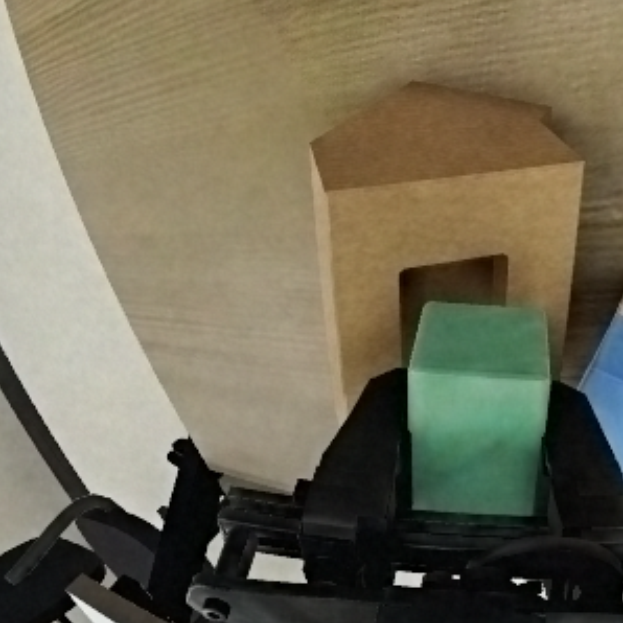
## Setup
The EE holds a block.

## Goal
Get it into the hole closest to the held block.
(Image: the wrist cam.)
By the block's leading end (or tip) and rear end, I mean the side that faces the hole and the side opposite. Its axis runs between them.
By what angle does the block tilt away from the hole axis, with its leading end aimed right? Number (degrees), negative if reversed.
19
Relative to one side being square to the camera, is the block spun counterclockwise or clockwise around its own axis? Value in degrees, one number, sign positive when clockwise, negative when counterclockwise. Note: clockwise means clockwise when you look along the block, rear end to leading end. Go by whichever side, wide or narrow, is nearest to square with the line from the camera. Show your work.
Across its leading end, its midline runs from [422, 395] to [537, 402]
Square to the camera, that would run from [422, 394] to [537, 403]
So it's rolled about 1° counterclockwise
=> -1
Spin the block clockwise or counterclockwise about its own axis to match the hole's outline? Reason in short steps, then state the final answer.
Across its leading end, its midline runs from [422, 395] to [537, 402]
Matched to the hole, that would run from [422, 396] to [537, 401]
So it's rolled about 2° clockwise
=> Counterclockwise
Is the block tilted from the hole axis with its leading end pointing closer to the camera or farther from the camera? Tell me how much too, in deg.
14° farther
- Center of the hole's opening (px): [453, 349]
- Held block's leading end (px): [479, 399]
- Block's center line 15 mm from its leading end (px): [476, 437]
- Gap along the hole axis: 21.6 mm
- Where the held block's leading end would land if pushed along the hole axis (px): [454, 349]
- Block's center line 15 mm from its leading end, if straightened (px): [500, 439]
